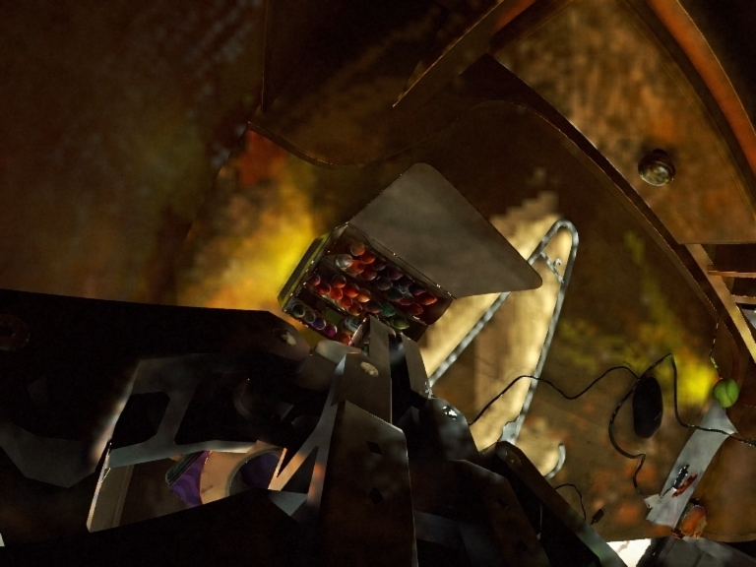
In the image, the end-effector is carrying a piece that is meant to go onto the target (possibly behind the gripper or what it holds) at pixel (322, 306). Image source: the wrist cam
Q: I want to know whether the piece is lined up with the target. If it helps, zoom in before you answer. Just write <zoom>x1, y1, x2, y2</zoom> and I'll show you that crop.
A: <zoom>270, 260, 370, 360</zoom>
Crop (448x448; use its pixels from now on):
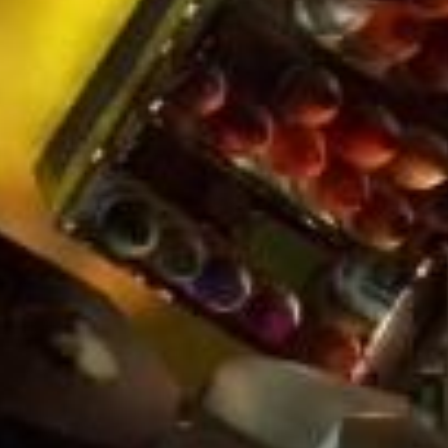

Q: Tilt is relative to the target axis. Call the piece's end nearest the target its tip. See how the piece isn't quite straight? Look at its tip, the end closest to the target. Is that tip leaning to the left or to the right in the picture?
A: Right

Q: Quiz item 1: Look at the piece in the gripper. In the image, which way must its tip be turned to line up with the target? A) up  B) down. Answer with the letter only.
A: A

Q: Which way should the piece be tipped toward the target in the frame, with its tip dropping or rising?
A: rising
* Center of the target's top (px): (233, 206)
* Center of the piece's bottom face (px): (365, 277)
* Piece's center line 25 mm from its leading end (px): (397, 291)
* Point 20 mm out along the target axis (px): (252, 220)
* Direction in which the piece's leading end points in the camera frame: [-0.20, 0.04, 0.98]
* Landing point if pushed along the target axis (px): (239, 195)
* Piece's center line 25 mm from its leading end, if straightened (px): (419, 312)
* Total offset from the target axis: 2.2 mm
